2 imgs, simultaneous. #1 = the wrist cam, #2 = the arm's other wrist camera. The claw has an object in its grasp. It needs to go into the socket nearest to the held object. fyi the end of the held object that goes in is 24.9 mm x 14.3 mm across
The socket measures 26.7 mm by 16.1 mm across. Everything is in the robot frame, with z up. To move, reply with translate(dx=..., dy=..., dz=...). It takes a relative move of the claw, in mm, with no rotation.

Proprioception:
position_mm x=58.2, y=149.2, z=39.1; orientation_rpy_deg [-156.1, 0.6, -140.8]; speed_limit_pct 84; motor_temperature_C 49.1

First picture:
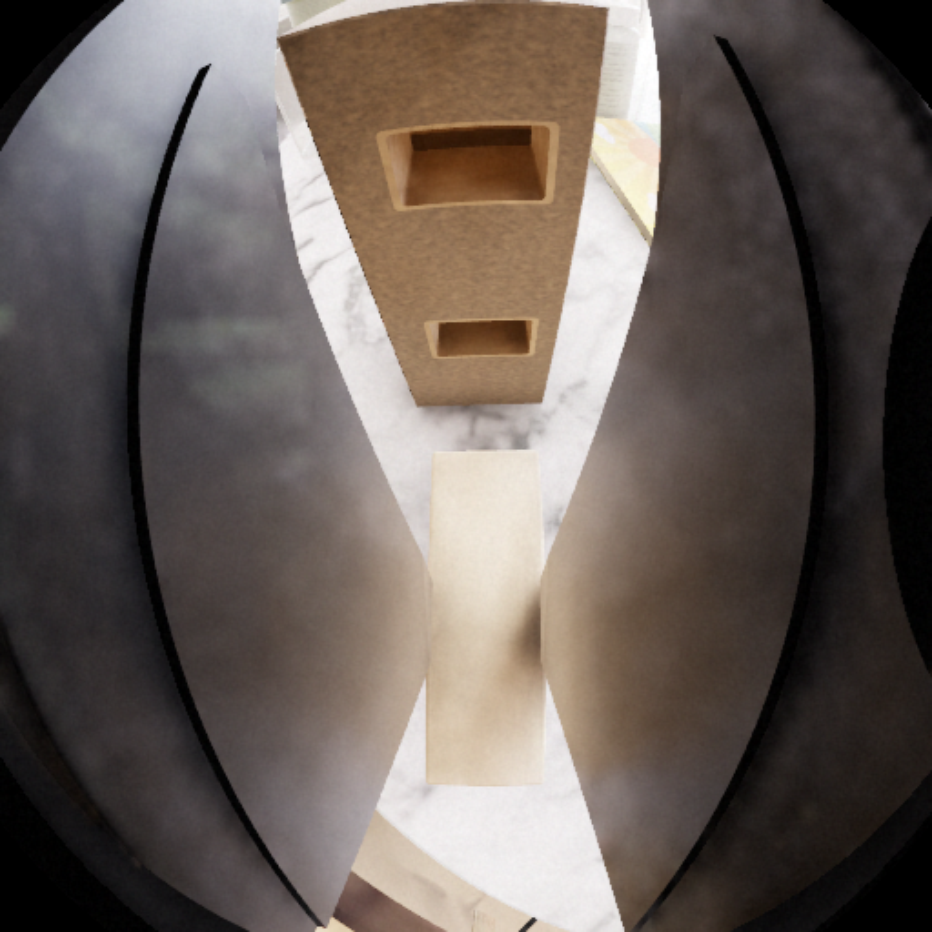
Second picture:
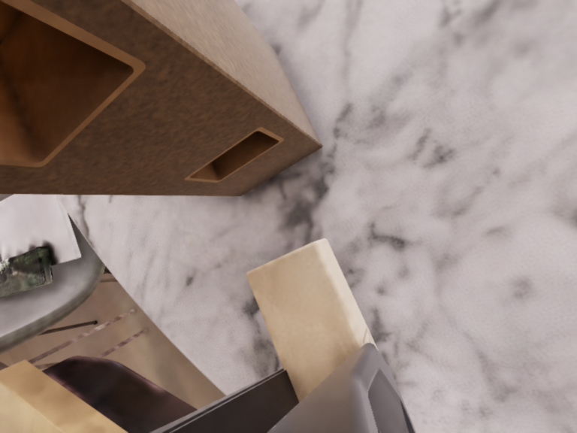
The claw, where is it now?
x=58.2, y=149.2, z=39.1
